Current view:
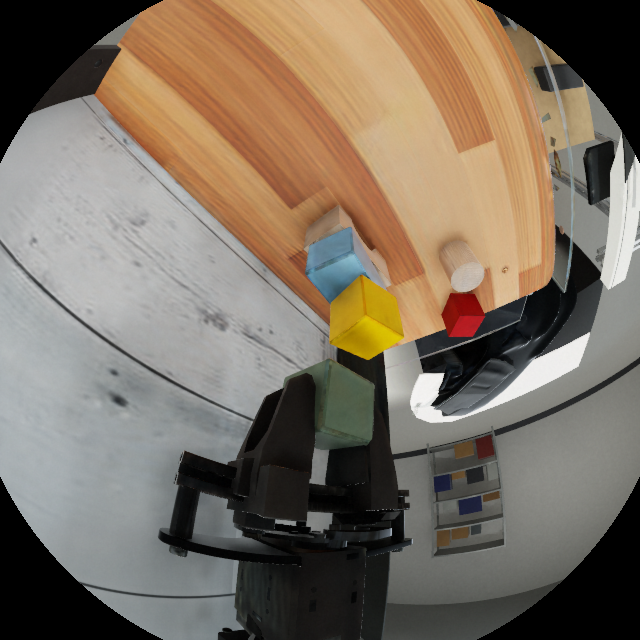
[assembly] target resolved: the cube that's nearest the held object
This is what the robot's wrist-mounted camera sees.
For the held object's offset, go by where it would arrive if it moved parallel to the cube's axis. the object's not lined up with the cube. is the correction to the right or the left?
to the right

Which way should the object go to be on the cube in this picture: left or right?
right

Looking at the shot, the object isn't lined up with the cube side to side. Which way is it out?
Left

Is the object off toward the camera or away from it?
toward

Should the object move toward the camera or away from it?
away

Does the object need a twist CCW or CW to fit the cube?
It needs an 8° twist CCW.

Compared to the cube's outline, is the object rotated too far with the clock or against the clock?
with

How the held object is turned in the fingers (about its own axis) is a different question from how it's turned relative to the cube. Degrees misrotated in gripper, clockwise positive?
+6°

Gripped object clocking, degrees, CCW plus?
-6°

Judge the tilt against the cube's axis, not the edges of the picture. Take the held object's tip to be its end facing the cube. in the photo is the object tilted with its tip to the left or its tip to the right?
right

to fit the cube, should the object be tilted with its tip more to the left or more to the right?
left

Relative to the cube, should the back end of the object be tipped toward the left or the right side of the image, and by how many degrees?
Toward the right side, 4 degrees
